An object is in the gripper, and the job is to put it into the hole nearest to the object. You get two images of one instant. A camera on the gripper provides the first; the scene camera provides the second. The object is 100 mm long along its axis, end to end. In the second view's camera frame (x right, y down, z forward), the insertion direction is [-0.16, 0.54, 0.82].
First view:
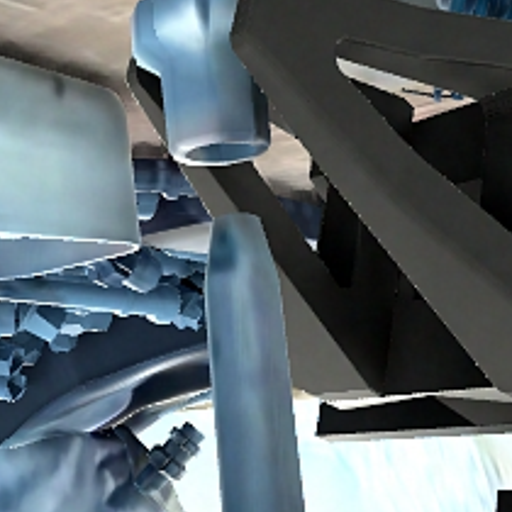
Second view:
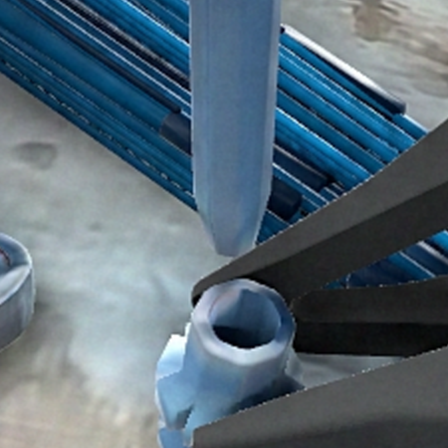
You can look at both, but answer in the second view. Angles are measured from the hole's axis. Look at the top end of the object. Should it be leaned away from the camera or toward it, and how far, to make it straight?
Toward the camera, 5 degrees
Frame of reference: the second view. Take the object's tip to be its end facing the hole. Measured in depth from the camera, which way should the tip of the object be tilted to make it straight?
Away from the camera
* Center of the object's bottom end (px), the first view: (235, 221)
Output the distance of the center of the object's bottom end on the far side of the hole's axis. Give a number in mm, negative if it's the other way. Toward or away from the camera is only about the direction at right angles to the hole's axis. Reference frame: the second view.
4.3
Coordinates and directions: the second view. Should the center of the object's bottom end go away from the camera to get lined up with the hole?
No
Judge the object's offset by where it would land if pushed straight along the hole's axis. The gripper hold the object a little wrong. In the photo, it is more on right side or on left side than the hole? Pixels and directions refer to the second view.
Left side
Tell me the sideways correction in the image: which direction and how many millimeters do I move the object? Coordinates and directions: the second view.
Right, 4.2 mm
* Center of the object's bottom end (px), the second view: (231, 239)
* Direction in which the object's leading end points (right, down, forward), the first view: [-0.11, -0.95, 0.28]
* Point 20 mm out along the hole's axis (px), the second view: (265, 231)
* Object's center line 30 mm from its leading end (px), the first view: (256, 437)
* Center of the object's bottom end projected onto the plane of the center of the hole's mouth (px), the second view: (221, 289)
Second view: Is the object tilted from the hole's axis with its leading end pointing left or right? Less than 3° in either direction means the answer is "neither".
Right
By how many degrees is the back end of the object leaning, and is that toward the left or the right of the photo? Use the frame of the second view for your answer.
7°, toward the left.
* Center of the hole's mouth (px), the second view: (244, 318)
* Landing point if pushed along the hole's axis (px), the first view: (226, 140)
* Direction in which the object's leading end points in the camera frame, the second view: [-0.05, 0.63, 0.77]
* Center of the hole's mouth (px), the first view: (221, 152)
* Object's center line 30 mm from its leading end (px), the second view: (235, 63)
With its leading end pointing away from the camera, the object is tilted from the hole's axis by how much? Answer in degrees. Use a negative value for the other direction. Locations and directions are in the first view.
9
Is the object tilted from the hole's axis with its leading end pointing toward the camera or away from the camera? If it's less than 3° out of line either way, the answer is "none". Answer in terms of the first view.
Away
